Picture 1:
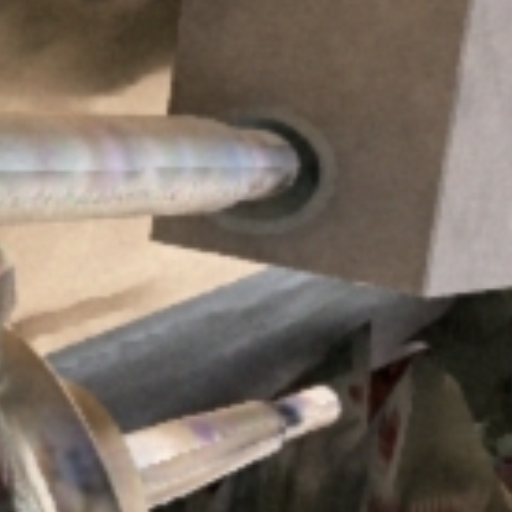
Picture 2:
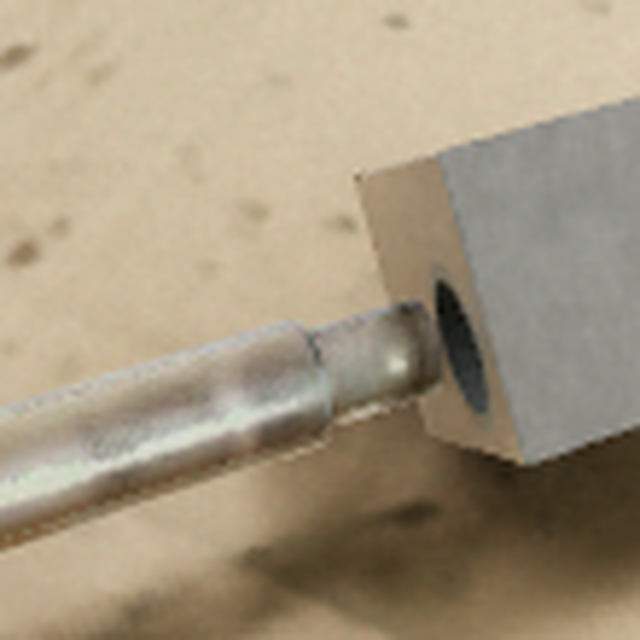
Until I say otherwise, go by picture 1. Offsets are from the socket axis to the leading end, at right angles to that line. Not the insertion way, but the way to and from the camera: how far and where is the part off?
1.7 mm too close to the camera
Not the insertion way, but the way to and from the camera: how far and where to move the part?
1.7 mm farther from the camera
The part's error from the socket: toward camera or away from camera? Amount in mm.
Toward camera, 1.7 mm.
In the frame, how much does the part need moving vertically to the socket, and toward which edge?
0.8 mm, toward the bottom edge
